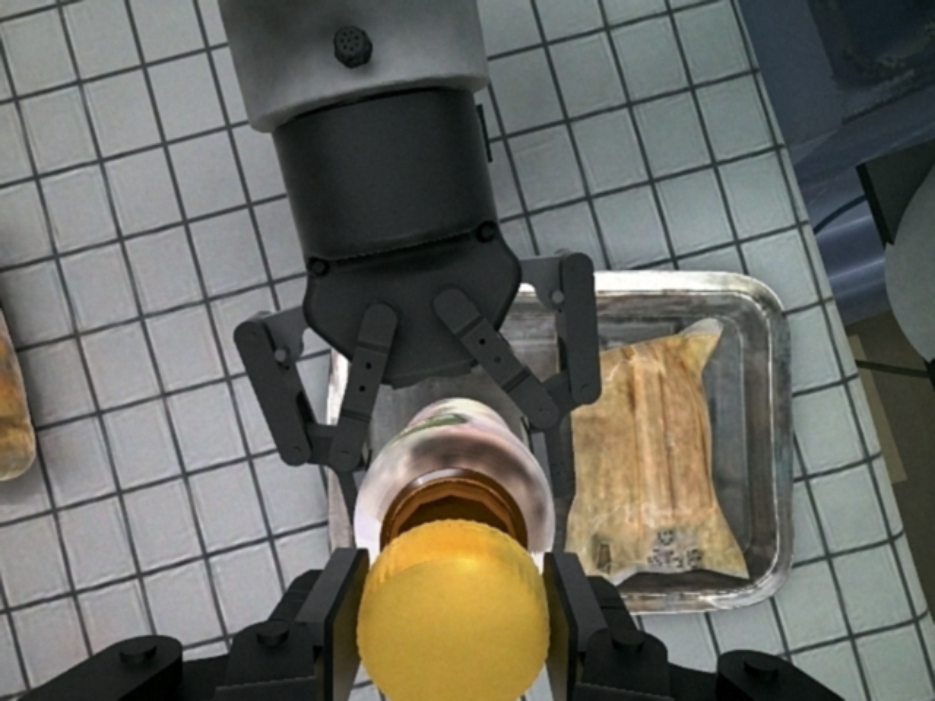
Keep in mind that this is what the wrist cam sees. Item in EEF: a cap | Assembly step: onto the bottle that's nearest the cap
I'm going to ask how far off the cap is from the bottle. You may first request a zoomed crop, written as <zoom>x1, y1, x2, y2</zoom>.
<zoom>240, 341, 600, 701</zoom>
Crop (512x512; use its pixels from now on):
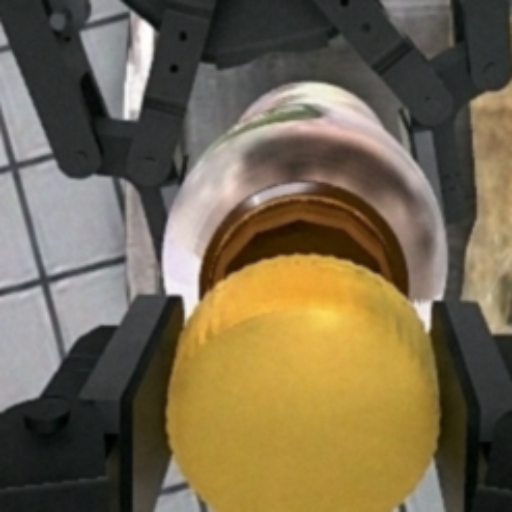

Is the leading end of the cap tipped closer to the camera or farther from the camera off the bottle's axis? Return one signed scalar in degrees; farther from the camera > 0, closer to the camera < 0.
-16

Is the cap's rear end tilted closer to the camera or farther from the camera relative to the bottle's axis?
Farther

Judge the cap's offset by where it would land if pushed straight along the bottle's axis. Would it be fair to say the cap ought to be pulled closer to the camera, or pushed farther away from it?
pulled

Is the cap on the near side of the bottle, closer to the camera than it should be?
No

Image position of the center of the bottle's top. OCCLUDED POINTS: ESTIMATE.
(303, 308)

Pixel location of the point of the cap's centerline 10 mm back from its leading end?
(303, 413)

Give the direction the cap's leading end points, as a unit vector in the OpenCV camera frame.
[0.00, -0.24, 0.97]

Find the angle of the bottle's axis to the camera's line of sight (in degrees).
15

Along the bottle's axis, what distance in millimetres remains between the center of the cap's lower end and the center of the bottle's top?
Unclear from nearly end-on: roughly 18 to 37 mm. A look from the side would settle it.

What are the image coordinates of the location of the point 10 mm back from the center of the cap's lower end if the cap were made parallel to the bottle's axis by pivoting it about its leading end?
(304, 394)

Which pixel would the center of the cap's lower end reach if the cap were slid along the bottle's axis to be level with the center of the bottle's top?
(306, 327)
